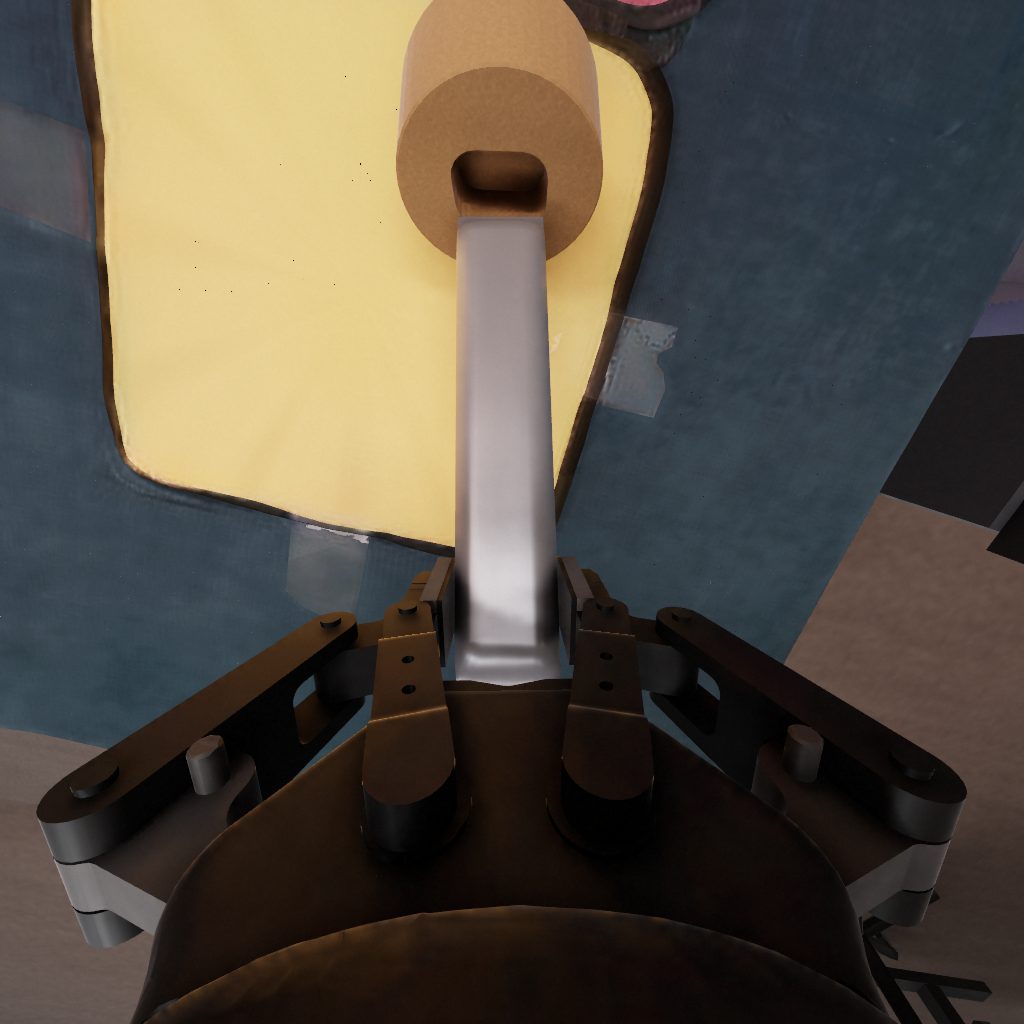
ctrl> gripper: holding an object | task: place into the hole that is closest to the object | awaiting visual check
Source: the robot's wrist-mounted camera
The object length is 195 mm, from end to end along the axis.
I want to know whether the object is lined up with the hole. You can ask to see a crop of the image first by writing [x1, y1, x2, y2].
[240, 30, 730, 520]
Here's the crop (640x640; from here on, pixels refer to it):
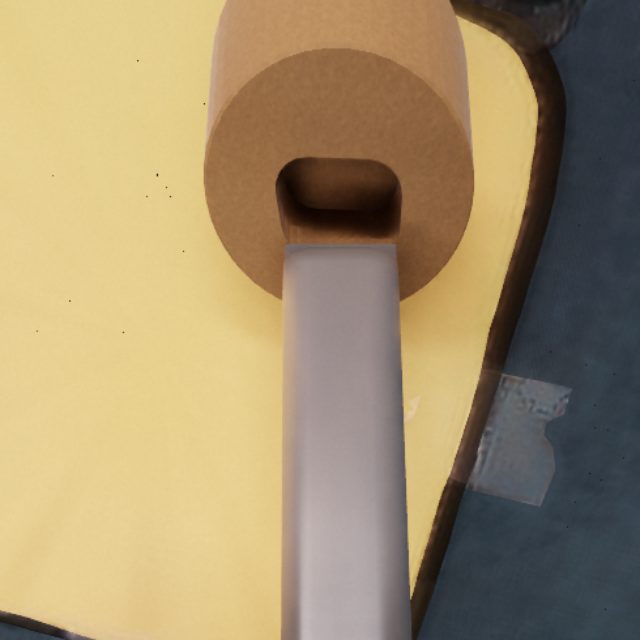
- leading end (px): (340, 243)
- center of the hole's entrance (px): (339, 212)
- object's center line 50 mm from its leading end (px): (343, 382)
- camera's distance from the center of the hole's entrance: 21.1 cm
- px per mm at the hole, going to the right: 3.2
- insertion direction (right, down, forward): [0.00, -0.98, 0.22]
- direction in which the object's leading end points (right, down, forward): [-0.02, -0.99, 0.16]
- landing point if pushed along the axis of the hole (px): (340, 242)
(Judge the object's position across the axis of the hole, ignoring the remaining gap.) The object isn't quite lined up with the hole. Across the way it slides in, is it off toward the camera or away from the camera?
away
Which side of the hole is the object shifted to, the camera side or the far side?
The far side, 10.2 mm.
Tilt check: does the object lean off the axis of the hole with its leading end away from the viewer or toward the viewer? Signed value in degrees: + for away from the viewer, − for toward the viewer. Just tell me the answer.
-3
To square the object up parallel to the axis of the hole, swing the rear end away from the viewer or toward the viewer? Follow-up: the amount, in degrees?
toward, 3 degrees
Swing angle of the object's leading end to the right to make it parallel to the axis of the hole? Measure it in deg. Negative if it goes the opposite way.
+1
